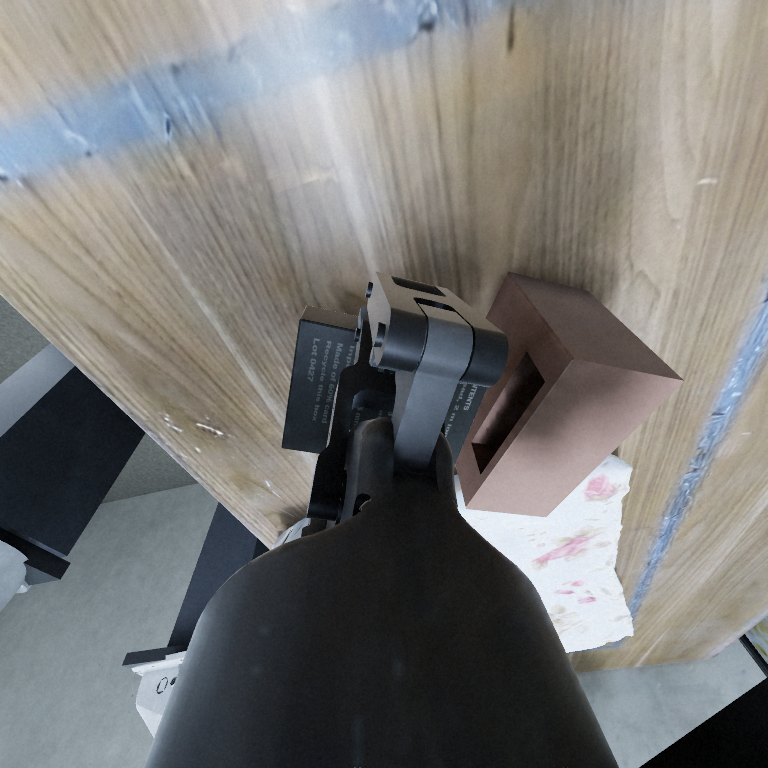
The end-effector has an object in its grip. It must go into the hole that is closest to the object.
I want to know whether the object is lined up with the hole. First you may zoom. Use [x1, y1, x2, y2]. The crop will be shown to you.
[250, 230, 630, 610]
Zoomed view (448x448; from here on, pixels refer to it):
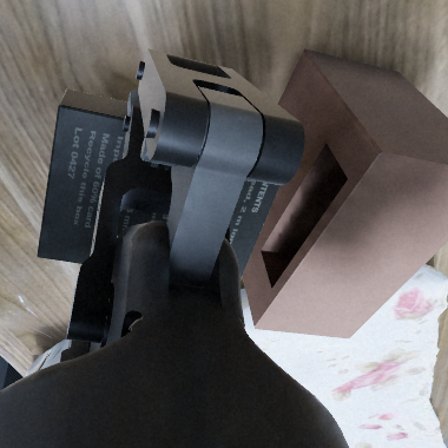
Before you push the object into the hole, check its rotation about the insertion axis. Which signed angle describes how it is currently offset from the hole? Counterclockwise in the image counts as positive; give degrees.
+12.4°
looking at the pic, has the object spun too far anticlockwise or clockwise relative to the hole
anticlockwise
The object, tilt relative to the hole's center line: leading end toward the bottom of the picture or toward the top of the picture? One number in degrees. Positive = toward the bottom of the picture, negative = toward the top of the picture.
+1.3
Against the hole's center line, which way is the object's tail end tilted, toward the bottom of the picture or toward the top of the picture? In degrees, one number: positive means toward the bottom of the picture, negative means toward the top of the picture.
-1.3
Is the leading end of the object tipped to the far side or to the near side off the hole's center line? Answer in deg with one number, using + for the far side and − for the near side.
-1.0
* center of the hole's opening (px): [297, 220]
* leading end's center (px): [256, 213]
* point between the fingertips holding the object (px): [134, 182]
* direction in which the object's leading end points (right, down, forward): [0.97, 0.18, 0.16]
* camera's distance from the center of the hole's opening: 20.2 cm
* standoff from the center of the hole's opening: 19.4 mm
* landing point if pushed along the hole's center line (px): [295, 219]
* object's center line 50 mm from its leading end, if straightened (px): [148, 196]
